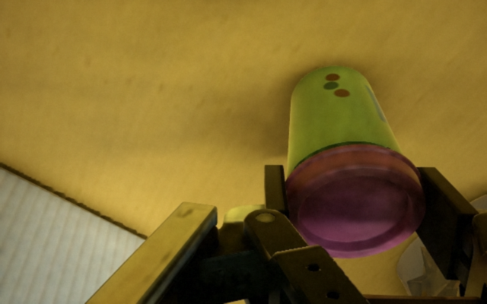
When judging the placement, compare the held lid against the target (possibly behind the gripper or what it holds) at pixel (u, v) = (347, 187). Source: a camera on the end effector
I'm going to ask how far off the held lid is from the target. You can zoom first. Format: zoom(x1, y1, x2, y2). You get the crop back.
zoom(230, 60, 470, 300)
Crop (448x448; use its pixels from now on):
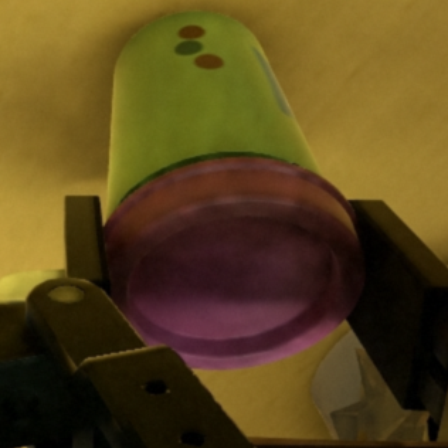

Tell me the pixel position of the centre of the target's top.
x=220, y=238

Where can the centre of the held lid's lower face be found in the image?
x=224, y=255

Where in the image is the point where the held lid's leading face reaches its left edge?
x=97, y=278

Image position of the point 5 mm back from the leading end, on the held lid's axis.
x=228, y=275

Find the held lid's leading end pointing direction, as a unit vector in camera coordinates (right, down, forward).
[0.02, -0.65, 0.76]

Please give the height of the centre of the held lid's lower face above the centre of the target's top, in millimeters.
6.3 mm

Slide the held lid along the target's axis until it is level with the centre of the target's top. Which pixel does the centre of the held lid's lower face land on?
x=219, y=231

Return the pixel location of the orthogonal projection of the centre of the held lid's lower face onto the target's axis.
x=224, y=262

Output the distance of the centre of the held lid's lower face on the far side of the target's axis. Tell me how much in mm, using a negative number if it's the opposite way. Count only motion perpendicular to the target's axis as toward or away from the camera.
-1.8

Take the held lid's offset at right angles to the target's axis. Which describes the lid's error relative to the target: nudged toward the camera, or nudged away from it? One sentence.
It's nudged toward the camera.
